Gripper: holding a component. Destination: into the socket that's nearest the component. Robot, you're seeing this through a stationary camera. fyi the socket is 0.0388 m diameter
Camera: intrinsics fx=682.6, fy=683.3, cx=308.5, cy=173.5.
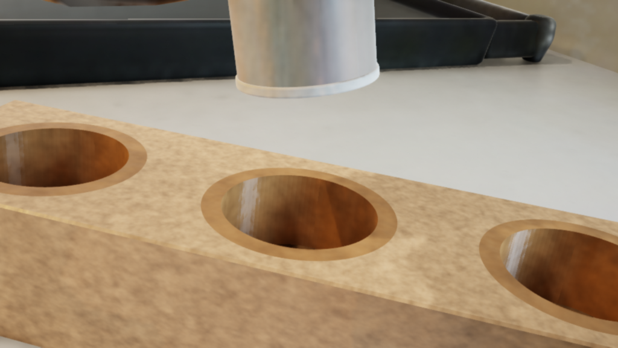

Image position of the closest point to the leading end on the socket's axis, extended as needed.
[314, 82]
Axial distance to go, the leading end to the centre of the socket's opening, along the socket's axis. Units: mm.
32.2 mm
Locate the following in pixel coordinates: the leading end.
[307, 79]
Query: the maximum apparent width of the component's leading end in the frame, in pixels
144 px
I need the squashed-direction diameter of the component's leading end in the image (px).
34 px
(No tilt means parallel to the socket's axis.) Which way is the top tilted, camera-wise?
Away from the camera.
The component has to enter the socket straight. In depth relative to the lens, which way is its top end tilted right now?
Away from the lens
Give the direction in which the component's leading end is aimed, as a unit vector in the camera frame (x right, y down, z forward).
[0.08, 0.93, 0.36]
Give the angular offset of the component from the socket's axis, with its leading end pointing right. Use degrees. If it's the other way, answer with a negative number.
11
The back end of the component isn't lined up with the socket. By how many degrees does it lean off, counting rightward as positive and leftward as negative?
-11°
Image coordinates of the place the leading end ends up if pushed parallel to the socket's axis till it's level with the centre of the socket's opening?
[293, 204]
